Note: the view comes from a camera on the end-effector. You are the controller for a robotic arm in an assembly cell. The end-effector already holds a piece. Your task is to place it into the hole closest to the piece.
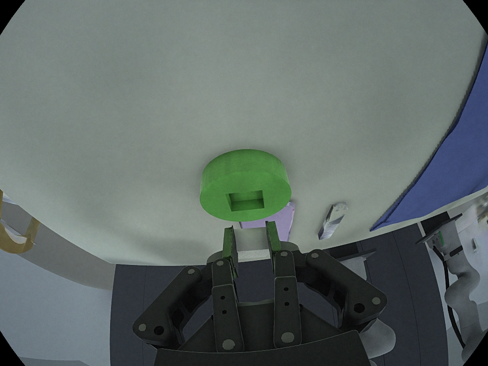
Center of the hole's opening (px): (246, 201)
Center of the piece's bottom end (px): (249, 233)
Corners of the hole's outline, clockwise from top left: (225, 193), (264, 189), (264, 208), (230, 211)
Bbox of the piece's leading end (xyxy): [232, 226, 267, 239]
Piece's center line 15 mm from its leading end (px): (250, 248)
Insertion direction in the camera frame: [-0.07, -0.79, 0.61]
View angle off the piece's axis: 70°
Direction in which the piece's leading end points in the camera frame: [-0.10, -0.82, 0.57]
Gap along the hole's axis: 29.5 mm
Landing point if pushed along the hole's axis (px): (246, 206)

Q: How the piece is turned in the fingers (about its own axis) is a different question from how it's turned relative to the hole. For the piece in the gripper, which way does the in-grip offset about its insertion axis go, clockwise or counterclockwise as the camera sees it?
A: clockwise

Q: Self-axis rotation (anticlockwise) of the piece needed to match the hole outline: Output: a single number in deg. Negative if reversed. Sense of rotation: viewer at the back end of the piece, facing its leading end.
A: 8

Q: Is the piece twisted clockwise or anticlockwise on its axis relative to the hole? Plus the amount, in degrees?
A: 8° clockwise

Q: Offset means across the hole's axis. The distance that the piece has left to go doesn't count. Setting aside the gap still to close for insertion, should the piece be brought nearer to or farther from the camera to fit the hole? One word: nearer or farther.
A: nearer

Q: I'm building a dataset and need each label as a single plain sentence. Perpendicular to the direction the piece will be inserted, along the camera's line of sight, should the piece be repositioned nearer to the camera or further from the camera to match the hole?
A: It should be repositioned nearer to the camera.

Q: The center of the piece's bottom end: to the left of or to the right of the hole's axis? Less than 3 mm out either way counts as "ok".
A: ok
